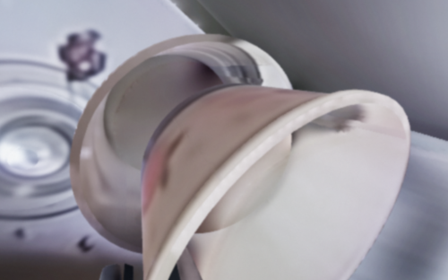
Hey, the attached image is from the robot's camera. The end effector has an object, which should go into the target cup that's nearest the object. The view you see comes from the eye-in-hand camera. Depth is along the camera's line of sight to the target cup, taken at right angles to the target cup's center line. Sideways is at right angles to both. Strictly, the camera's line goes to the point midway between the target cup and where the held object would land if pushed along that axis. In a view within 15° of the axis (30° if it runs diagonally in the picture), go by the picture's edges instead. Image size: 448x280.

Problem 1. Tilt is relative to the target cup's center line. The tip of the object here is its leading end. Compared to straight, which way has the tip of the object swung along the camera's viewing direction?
Toward the camera

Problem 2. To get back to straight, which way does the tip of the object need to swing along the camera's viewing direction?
Away from the camera

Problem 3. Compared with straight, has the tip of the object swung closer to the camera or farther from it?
closer

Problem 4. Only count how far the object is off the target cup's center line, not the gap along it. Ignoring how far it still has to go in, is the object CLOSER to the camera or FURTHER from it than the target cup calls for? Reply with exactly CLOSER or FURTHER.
FURTHER

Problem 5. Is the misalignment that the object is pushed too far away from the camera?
Yes

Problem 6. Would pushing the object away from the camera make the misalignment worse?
Yes
